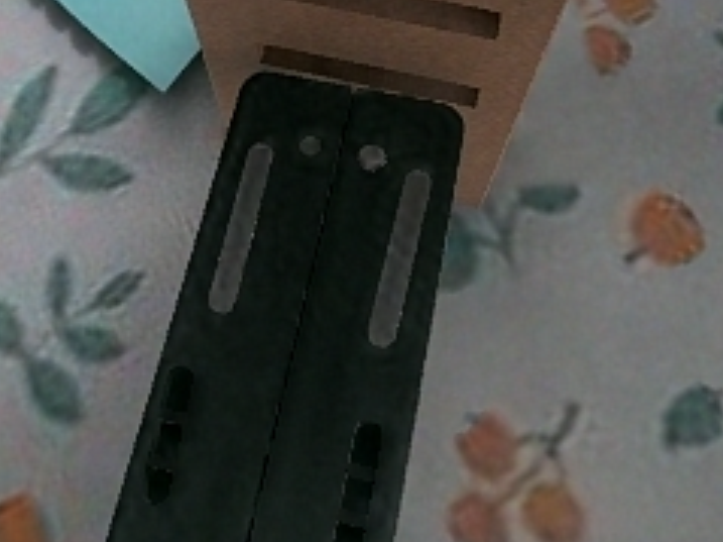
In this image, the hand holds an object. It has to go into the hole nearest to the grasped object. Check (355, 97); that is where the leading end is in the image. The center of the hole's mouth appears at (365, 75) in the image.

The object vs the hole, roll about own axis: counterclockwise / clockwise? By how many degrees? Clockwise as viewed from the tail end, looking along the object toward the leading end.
counterclockwise, 4°
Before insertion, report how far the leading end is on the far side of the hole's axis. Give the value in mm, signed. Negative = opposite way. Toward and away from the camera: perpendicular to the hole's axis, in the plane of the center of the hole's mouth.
+2.3
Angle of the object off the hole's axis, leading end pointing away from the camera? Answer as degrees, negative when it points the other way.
+2
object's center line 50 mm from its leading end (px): (313, 277)
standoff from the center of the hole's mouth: 6.0 mm
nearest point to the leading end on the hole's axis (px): (361, 95)
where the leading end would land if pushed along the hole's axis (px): (360, 77)
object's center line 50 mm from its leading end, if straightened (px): (314, 279)
